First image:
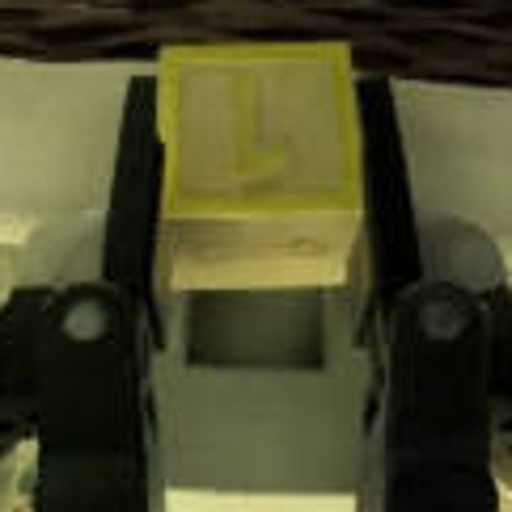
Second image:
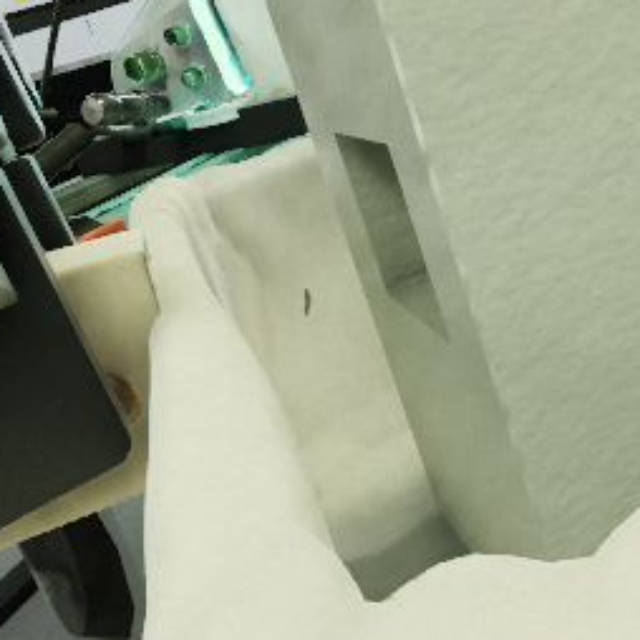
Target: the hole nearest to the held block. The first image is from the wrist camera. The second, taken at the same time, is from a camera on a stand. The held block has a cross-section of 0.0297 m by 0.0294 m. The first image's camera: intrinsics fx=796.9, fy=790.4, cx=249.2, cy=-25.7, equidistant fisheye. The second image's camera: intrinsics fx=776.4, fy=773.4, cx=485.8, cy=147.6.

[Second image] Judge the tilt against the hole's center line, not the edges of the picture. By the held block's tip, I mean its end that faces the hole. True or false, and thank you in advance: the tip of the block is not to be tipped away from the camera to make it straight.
True
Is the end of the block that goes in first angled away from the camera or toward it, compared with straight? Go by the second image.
away
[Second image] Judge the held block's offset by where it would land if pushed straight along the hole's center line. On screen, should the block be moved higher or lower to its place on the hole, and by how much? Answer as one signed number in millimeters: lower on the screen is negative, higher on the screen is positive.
+2.3 mm
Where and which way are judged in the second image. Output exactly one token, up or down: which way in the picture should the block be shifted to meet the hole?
up
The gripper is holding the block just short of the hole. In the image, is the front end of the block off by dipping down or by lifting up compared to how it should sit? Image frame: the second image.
down
